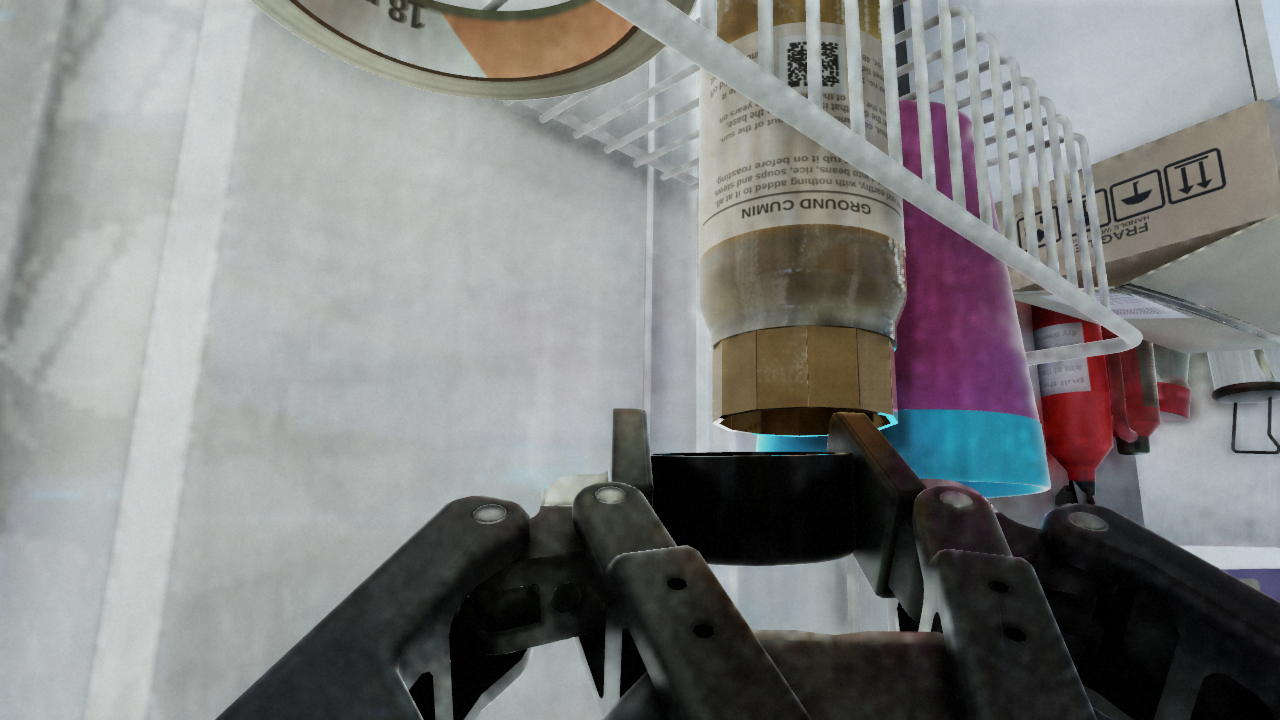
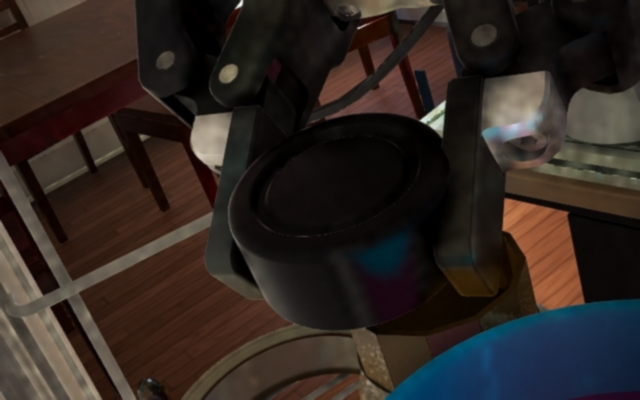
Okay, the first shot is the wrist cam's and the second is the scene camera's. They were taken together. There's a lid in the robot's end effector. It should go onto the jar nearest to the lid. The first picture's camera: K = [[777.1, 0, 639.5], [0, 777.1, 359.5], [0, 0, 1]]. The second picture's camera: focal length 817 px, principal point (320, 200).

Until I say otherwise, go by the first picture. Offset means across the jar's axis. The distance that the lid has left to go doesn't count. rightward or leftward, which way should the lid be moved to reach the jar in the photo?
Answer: rightward
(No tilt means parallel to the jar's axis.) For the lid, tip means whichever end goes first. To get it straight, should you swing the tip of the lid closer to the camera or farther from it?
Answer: farther
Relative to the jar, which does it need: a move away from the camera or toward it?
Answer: away
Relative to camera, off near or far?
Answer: Near
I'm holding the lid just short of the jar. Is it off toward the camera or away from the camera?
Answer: It's off toward the camera.
